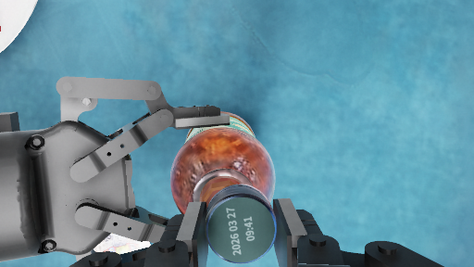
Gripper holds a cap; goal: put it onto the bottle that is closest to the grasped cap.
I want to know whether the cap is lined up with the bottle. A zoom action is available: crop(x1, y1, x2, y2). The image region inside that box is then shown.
crop(180, 127, 320, 267)
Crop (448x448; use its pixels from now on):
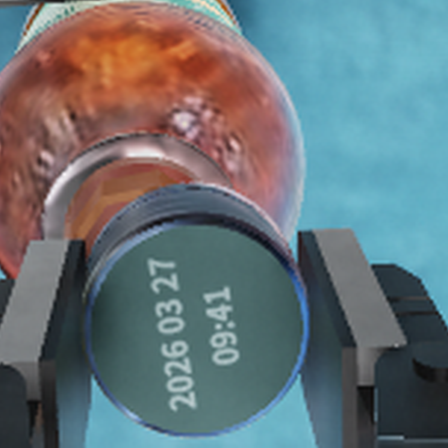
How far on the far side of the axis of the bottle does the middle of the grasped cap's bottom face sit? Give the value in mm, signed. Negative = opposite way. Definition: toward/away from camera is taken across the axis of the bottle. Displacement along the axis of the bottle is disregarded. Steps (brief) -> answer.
Leading end at (190, 287), bottle at (144, 260)
Gap along the axis ≈ 20.7 mm
Pushed straight on, it lands at (184, 240)
Its miss has a component of 17.0 px towards the camera
Scale that way ≈ 6.45 px/mm
Offset = 17.0 / 6.45 = 2.6 mm
Final answer: -2.6
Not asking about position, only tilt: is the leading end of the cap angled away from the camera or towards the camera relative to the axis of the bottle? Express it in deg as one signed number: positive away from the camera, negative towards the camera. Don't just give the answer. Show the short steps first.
If it were straight, the cap would be seen about 20° from end-on
It's seen about 19° from end-on
Its rear end leans 20 - 19 = 1° towards the camera, so its leading end points away from the camera
Final answer: 1
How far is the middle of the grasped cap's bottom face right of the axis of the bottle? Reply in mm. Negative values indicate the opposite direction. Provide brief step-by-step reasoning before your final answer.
Leading end at (190, 287), bottle at (144, 260)
Gap along the axis ≈ 20.7 mm
Pushed straight on, it lands at (184, 240)
Its miss has a component of 40.9 px right
Scale that way ≈ 6.63 px/mm
Offset = 40.9 / 6.63 = 6.2 mm
Final answer: 6.2
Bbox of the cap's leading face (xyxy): [84, 182, 296, 391]
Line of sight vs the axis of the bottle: 19 deg
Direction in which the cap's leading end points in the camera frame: [-0.04, -0.10, 0.99]
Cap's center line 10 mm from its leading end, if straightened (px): (194, 315)
